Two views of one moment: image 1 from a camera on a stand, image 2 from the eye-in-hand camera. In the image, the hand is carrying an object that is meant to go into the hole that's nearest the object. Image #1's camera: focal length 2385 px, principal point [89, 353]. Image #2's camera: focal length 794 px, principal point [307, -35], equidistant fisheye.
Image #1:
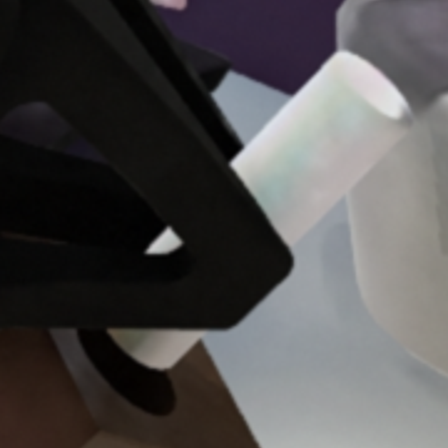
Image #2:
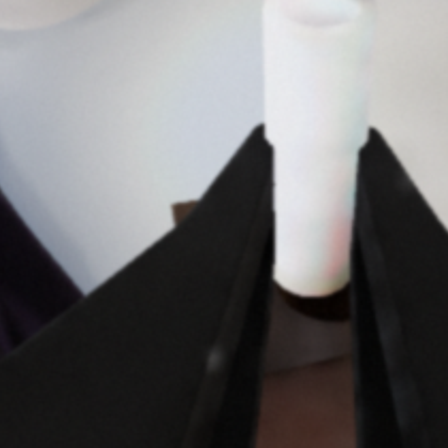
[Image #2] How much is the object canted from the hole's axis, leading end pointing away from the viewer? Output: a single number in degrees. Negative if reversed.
5
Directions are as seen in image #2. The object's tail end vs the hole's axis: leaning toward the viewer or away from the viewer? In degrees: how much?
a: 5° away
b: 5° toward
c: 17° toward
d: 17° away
b
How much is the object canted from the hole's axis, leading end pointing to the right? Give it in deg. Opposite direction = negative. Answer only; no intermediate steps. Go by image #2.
-2
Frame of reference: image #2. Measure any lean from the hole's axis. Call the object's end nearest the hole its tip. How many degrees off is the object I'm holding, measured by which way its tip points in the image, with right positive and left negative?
-2°
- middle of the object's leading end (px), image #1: [136, 332]
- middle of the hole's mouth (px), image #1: [126, 361]
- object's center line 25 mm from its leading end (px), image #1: [251, 215]
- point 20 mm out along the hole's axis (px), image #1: [225, 271]
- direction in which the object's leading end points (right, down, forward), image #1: [-0.61, 0.63, 0.47]
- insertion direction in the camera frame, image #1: [-0.68, 0.62, 0.40]
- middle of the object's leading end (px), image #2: [312, 264]
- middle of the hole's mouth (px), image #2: [335, 277]
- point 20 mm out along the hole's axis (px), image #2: [336, 185]
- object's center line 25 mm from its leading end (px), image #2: [316, 153]
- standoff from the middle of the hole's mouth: 2.8 mm
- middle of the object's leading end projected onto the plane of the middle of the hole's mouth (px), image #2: [312, 275]
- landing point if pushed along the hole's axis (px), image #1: [122, 345]
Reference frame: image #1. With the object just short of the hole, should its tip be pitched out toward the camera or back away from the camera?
Out toward the camera
